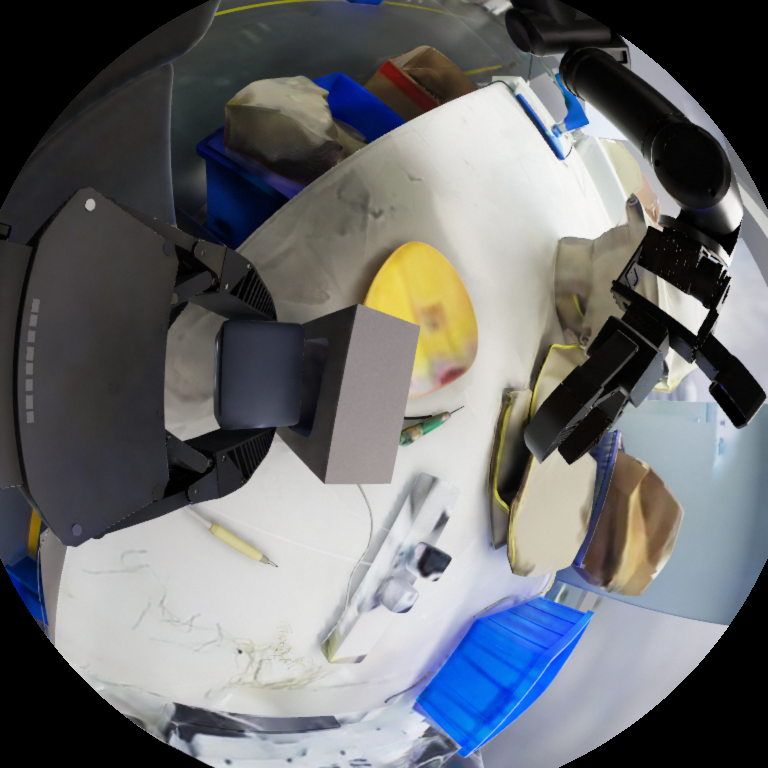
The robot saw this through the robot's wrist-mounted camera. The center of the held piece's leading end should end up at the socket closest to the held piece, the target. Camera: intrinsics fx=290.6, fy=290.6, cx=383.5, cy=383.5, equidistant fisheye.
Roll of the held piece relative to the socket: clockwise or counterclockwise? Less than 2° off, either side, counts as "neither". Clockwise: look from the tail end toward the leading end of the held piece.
neither
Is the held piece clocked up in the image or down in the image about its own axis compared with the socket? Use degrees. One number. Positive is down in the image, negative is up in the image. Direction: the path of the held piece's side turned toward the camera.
1
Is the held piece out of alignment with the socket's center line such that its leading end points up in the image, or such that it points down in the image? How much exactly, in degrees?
up, 9°
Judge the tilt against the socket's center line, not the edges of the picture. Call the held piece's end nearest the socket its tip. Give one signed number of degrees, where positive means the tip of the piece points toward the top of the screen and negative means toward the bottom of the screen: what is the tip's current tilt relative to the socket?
9
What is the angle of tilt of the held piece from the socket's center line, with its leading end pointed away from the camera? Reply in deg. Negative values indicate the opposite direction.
4
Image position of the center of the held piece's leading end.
(289, 374)
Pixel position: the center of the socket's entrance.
(304, 386)
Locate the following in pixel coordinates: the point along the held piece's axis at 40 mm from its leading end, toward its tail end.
(228, 373)
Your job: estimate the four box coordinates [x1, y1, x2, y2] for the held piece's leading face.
[277, 322, 307, 431]
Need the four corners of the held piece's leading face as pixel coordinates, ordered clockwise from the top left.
(280, 329), (307, 322), (302, 431), (277, 413)
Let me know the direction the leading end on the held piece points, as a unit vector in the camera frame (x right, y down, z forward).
[0.80, 0.01, 0.60]
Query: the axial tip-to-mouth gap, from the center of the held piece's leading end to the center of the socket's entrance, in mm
11.8 mm
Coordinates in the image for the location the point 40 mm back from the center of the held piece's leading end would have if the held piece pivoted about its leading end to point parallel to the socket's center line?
(229, 362)
